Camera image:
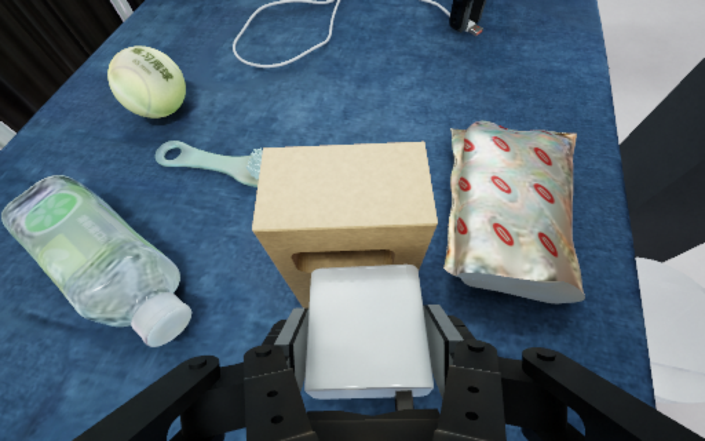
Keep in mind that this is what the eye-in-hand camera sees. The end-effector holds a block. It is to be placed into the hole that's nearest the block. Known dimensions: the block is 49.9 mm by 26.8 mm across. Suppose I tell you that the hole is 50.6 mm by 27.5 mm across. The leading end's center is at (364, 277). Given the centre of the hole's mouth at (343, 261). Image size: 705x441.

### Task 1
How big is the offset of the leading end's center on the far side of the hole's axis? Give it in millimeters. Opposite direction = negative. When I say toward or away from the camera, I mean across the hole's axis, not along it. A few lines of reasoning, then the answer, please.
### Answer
Leading end at (364, 277), hole at (343, 261)
Gap along the axis ≈ 9.3 mm
Pushed straight in, it lands at (364, 259)
Its miss has a component of 1.5 px nearer to the camera
Scale that way ≈ 0.75 px/mm
Offset = 1.5 / 0.75 = 2.0 mm
Answer: -2.0
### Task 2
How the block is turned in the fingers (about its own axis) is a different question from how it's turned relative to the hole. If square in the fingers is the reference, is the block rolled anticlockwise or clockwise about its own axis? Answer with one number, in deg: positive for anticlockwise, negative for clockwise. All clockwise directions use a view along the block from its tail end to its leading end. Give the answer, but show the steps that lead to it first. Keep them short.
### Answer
Across its leading end, its midline runs from (314, 279) to (416, 275)
Square in the fingers, that would run from (313, 279) to (416, 276)
So it's rolled about 2° anticlockwise
Answer: 2
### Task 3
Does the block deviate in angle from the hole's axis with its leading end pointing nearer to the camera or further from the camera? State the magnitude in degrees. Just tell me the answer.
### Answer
6 degrees further
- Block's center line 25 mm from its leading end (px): (366, 329)
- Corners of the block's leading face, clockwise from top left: (309, 267), (418, 262), (414, 286), (318, 290)
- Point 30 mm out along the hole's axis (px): (344, 322)
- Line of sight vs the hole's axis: 68 degrees
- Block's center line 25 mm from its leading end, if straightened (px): (366, 330)
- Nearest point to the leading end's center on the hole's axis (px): (344, 279)
